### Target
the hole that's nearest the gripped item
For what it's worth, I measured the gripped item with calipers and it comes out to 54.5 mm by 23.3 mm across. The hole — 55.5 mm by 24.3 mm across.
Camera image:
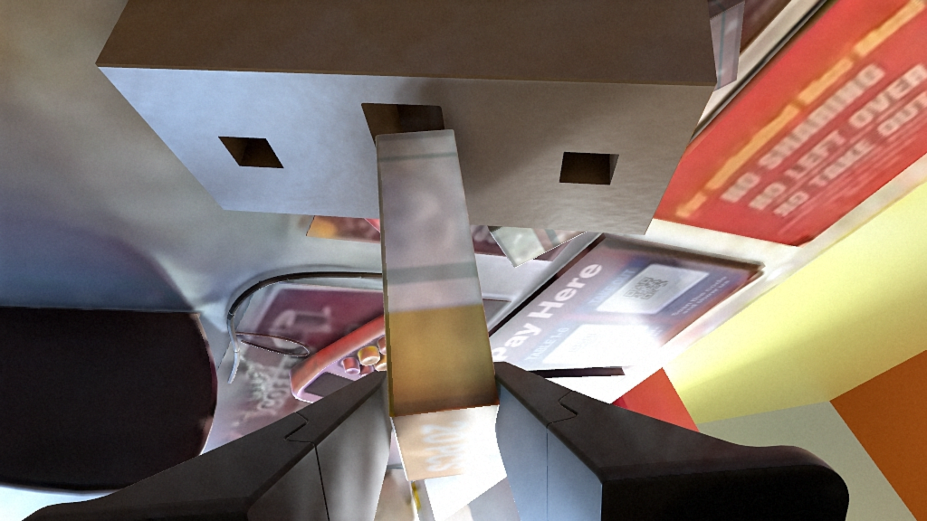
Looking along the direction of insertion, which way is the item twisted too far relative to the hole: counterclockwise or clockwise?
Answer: clockwise
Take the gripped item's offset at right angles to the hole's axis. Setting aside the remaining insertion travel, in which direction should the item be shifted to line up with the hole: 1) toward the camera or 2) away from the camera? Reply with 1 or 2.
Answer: 1
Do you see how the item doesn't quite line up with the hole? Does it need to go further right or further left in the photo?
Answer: It needs to go further left.
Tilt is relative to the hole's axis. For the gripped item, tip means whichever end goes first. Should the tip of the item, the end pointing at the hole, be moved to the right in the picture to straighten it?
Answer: Yes
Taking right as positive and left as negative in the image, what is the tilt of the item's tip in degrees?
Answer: -11°
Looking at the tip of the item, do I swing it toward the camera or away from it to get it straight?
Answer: Toward
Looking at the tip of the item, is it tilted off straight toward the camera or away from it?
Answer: Away
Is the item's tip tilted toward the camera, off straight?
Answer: No.
